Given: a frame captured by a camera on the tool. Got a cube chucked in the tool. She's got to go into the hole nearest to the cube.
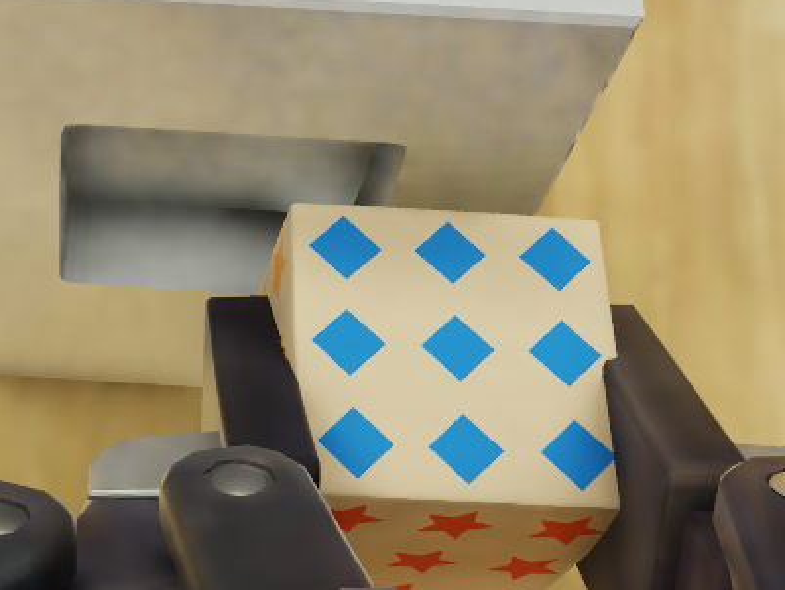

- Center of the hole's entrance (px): (218, 219)
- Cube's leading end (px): (407, 277)
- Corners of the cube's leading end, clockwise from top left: (291, 189), (603, 215), (505, 352), (239, 330)
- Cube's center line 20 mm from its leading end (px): (414, 456)
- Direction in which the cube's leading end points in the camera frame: [0.07, -0.90, 0.44]
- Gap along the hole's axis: 6 mm
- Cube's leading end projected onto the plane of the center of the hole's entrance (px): (405, 224)

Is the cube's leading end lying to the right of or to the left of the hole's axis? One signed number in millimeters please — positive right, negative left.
20

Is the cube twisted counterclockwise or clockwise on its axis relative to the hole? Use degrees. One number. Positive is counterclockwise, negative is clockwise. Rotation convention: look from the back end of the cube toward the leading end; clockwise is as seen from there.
-3

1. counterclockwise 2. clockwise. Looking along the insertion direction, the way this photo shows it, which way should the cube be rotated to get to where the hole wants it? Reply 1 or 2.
1

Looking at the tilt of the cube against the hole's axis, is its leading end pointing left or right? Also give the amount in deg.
1° left
